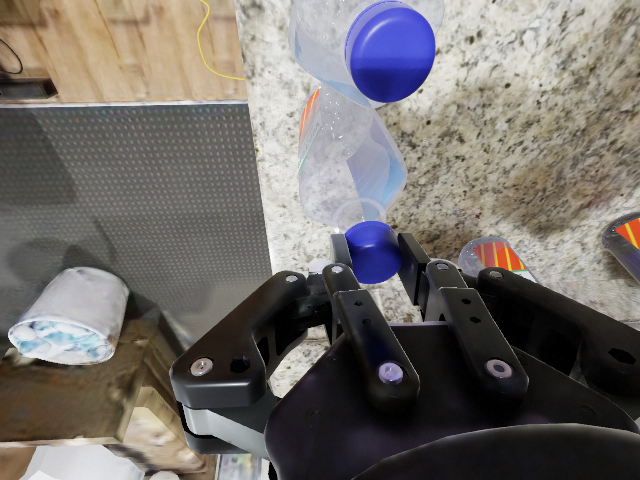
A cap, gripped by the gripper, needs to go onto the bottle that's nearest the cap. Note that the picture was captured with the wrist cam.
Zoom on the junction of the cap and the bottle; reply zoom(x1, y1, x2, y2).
zoom(310, 170, 410, 270)
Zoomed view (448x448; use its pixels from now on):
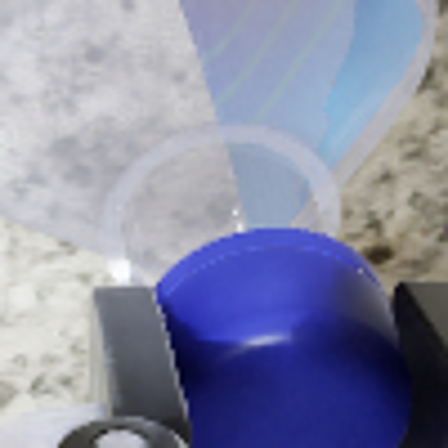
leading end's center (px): (261, 328)
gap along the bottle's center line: 0.61 cm
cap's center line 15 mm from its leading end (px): (281, 412)
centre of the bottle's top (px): (237, 299)
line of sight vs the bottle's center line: 44.1°

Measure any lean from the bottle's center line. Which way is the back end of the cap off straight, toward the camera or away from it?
Toward the camera, by 4.7°.

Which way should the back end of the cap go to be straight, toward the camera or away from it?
Away from the camera, by 4.7°.

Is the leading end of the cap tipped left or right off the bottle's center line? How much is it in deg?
right, 1.0°
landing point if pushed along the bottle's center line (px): (253, 294)
